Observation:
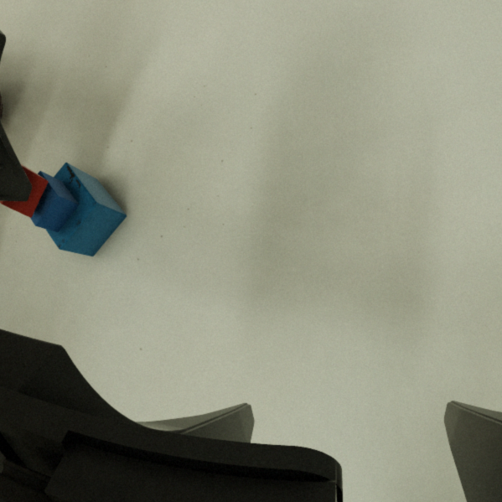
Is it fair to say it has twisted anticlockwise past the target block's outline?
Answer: Yes

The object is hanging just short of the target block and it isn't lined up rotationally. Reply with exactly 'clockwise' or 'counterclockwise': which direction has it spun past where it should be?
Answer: counterclockwise

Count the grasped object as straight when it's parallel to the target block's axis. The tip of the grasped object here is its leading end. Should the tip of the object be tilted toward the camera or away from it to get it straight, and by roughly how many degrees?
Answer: Away from the camera, 9°

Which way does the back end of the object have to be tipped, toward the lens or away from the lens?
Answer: Toward the lens

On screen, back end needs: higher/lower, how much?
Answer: Lower, 4°

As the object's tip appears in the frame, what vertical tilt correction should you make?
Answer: Tip tilted up

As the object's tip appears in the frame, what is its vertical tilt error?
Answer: Tip tilted down

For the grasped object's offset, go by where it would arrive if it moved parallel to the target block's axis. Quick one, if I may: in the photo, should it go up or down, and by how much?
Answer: Down, 1.3 mm

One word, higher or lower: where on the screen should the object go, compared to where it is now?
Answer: lower

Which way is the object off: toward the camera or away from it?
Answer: Away from the camera, 3.1 mm.

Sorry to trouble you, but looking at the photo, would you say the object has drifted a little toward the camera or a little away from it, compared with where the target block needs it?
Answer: away
